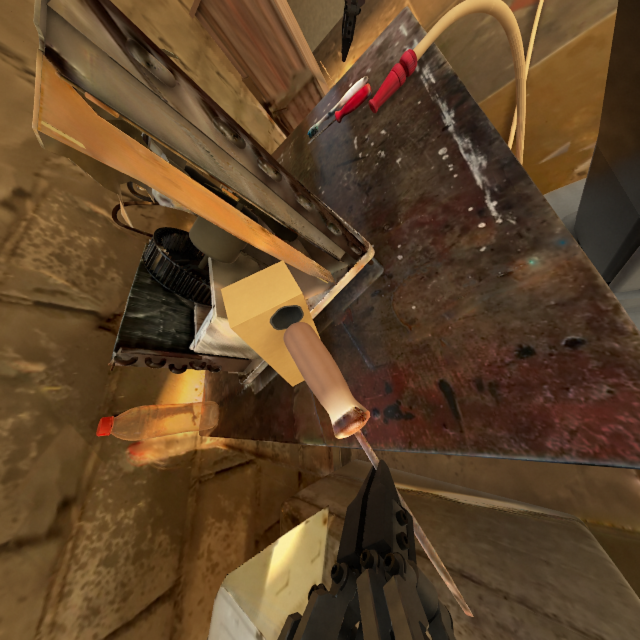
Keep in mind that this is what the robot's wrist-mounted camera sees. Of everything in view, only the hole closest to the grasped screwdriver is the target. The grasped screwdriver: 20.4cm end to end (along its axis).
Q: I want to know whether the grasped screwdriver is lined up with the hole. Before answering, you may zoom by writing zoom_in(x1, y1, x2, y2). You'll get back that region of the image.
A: zoom_in(210, 250, 420, 460)
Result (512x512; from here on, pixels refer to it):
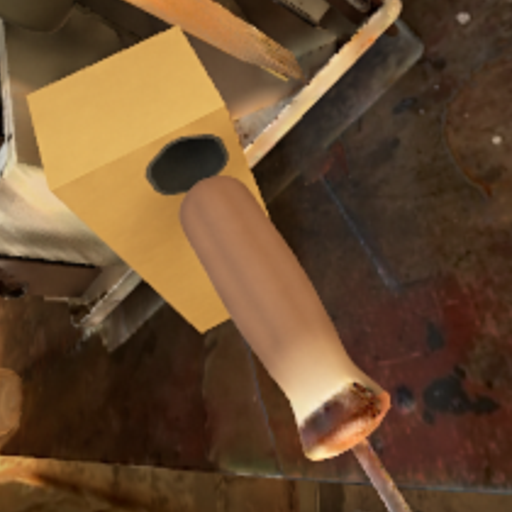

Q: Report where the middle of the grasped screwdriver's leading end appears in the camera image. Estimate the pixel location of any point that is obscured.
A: (205, 191)

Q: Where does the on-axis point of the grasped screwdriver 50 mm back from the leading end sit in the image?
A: (268, 294)

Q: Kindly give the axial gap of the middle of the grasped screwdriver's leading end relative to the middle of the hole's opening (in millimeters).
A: 16.4 mm

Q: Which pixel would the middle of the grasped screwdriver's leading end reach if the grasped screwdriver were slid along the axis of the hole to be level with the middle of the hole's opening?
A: (191, 163)

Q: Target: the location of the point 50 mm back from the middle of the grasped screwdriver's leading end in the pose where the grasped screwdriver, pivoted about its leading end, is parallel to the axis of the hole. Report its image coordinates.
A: (255, 296)

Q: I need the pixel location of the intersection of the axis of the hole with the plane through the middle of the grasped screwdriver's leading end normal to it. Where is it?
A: (201, 194)

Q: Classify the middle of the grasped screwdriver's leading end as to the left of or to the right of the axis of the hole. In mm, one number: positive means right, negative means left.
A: +1.6

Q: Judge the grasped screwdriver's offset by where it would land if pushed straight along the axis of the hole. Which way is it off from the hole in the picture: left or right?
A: Right

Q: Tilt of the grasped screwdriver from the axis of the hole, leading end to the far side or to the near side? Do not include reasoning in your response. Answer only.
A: near side

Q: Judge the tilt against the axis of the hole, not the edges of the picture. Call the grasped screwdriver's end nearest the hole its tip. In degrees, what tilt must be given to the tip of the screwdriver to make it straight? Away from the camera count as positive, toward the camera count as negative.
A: +6°

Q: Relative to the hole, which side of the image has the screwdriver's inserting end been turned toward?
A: Left
